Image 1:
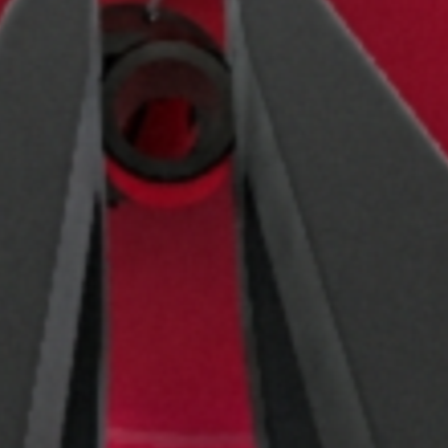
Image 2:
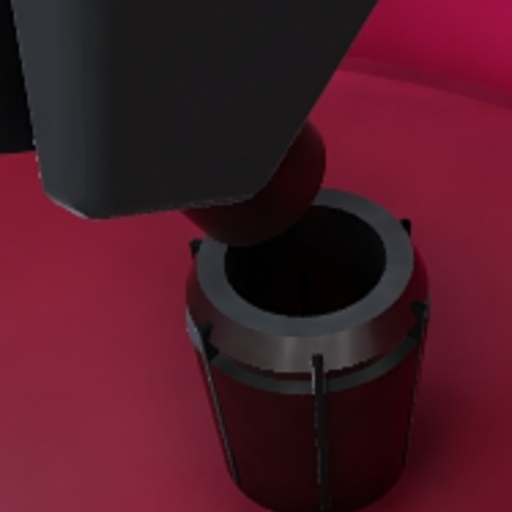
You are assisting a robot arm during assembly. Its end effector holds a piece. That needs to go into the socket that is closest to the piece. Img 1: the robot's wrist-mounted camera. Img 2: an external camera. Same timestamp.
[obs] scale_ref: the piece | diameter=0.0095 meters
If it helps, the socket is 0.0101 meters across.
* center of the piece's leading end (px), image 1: (167, 141)
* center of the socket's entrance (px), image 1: (127, 117)
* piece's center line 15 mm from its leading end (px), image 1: (168, 108)
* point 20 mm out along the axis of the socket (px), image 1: (81, 227)
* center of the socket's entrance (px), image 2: (305, 259)
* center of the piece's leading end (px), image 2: (260, 179)
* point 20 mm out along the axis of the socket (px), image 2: (289, 3)
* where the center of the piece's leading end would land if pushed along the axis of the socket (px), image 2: (264, 234)
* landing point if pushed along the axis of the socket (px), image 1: (175, 118)
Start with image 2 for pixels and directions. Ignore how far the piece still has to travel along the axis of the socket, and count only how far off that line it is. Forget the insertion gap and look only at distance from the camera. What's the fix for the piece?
Move it toward the camera.
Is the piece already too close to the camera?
No
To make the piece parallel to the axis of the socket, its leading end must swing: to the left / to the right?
left
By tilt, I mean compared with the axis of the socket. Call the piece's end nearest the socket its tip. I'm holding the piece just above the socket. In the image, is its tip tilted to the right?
Yes
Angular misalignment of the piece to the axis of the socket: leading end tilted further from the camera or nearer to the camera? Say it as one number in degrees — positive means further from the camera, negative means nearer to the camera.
16
